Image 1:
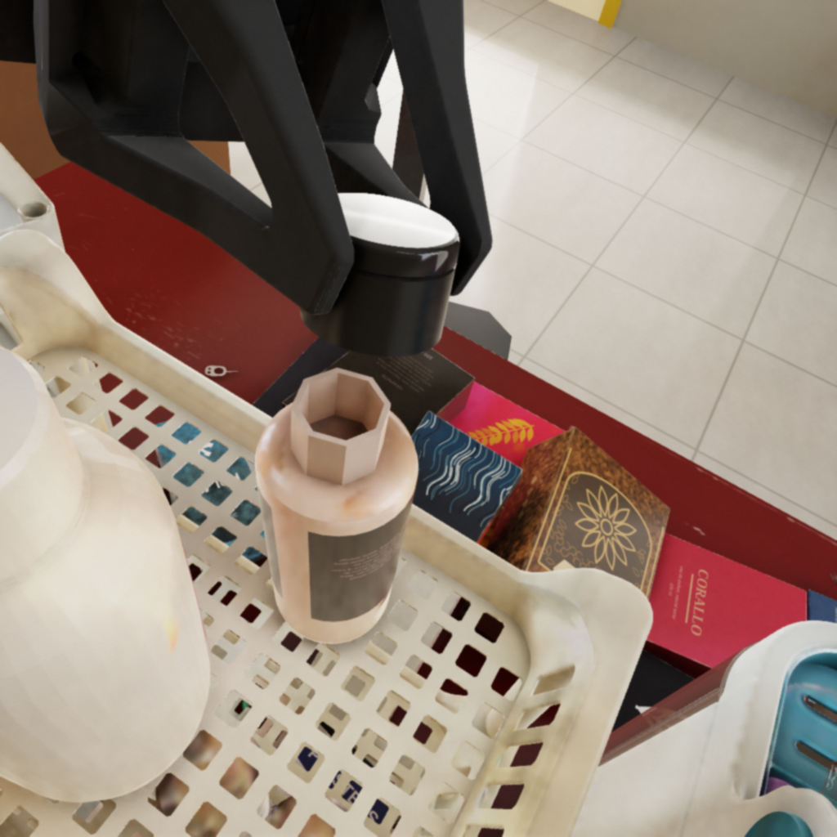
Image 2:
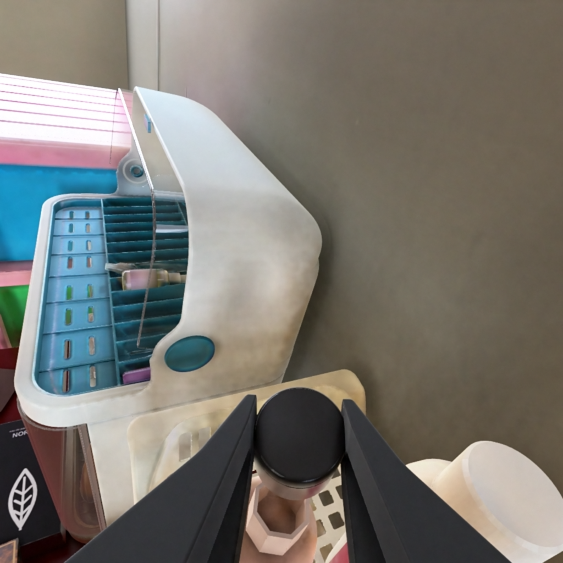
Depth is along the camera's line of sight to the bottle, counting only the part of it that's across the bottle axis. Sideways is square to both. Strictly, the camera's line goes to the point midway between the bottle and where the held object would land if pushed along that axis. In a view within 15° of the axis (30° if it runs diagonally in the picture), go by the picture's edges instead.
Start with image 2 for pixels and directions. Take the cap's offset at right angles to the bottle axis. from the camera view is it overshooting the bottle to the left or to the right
to the left
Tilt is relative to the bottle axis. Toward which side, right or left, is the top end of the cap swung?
left
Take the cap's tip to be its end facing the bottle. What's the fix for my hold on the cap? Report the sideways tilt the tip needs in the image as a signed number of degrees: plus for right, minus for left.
-5°
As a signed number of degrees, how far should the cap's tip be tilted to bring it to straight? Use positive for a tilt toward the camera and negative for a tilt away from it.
+17°
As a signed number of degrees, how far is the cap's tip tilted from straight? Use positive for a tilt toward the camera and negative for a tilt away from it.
-17°
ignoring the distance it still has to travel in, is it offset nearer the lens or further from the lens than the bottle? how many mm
further from the lens, 2.5 mm
